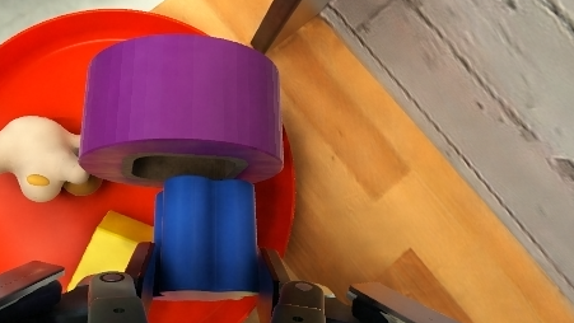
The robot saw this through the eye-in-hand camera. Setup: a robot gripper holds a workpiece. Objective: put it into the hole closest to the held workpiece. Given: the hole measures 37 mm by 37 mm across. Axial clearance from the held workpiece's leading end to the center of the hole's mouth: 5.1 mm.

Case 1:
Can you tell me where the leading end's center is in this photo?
(203,191)
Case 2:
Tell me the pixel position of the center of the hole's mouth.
(182,169)
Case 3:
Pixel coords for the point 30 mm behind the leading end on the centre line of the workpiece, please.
(203,268)
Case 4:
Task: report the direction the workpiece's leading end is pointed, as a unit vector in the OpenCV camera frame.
[-0.02, -0.90, 0.44]
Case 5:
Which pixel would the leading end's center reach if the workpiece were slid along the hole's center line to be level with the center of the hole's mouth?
(203,178)
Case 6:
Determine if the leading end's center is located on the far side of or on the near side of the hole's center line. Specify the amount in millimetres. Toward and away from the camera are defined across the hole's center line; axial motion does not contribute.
Far side, 14.9 mm
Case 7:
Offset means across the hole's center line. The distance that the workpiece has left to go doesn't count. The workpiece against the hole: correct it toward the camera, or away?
toward the camera
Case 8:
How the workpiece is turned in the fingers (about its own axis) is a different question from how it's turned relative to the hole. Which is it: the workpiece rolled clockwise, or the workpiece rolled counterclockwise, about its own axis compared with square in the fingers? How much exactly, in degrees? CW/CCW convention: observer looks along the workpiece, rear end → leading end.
Clockwise, 15.0 deg
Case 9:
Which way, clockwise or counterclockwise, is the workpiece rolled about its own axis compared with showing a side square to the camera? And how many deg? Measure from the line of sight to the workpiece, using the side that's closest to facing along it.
Clockwise, 16.1 deg
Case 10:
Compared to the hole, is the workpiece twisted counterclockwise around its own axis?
No
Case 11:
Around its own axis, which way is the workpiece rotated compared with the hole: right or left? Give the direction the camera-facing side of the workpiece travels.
Right
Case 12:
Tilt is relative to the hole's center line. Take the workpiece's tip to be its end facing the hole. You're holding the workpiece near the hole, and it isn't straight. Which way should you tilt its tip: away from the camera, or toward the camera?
toward
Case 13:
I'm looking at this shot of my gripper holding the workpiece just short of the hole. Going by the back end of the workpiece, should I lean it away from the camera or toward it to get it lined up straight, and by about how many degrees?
Away from the camera, 6.8°
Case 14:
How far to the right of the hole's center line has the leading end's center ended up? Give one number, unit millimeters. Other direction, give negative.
+8.4
